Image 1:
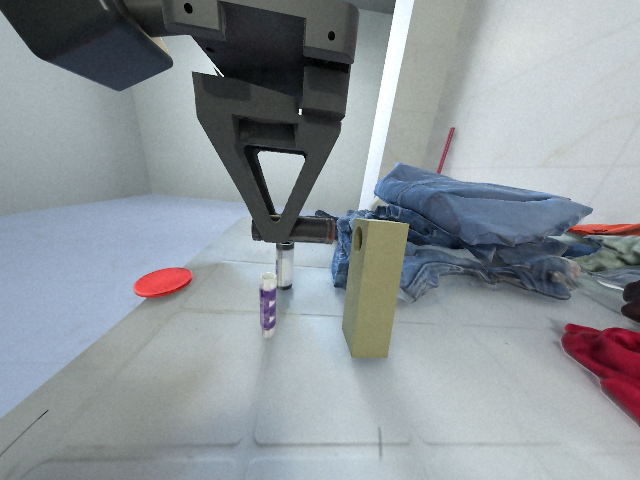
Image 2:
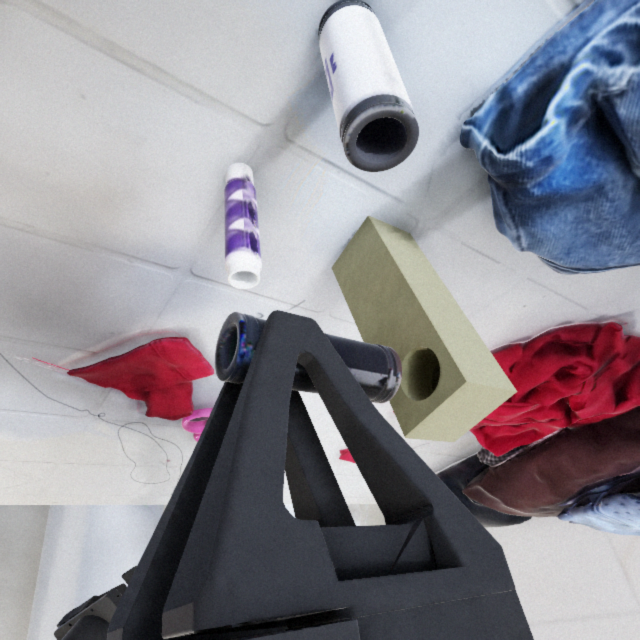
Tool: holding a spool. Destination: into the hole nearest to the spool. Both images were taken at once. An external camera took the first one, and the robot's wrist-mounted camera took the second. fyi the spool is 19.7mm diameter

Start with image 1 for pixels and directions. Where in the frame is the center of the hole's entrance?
(357, 239)
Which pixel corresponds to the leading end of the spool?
(332, 231)
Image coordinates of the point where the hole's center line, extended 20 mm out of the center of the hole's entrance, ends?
(332, 237)
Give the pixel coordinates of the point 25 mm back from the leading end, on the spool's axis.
(299, 229)
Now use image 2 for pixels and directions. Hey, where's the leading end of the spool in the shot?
(382, 374)
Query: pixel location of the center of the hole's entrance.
(418, 373)
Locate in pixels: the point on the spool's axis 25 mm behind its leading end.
(322, 363)
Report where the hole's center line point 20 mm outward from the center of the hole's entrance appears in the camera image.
(378, 365)
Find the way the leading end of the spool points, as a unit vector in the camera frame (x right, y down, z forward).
[0.83, 0.20, 0.51]
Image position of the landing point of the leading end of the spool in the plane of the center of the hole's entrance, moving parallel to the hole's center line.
(424, 382)
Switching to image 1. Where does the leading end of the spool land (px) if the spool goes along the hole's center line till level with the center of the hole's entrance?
(358, 233)
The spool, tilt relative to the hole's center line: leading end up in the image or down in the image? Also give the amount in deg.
1 degree up
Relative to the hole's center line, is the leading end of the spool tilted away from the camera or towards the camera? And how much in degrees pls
1 degree away
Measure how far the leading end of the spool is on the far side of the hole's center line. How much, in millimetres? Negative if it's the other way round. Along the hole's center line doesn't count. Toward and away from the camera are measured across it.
-0.2
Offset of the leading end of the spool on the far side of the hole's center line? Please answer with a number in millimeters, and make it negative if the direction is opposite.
-0.2
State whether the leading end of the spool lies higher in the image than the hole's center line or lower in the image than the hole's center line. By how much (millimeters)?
4.6 mm higher
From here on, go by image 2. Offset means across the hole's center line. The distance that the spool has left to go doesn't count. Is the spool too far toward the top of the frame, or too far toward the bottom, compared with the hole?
Too far toward the bottom
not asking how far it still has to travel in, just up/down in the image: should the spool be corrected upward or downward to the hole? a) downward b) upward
b
